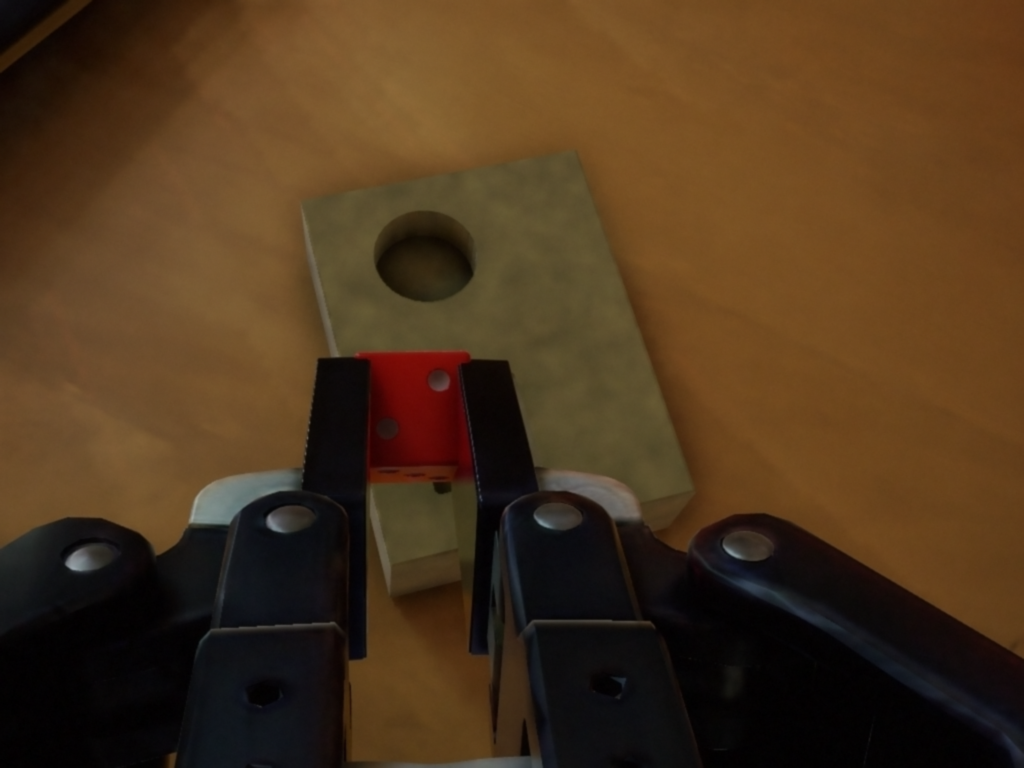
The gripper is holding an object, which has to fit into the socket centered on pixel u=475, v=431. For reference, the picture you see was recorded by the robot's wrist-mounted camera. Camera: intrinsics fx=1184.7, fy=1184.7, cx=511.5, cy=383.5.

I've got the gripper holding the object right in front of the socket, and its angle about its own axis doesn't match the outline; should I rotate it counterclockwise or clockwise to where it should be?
Rotate it 13° counterclockwise.
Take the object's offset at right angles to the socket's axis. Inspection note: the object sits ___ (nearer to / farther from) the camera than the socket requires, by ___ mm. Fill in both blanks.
Nearer to, 13.2 mm
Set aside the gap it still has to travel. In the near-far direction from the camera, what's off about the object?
It's too near the camera.
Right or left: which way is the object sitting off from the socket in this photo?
left
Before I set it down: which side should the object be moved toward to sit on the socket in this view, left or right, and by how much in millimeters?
Right, 9.9 millimeters
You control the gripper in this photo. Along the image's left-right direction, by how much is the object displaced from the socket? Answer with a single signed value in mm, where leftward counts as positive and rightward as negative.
+9.9 mm
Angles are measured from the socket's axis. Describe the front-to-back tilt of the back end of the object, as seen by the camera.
Leaning toward the camera
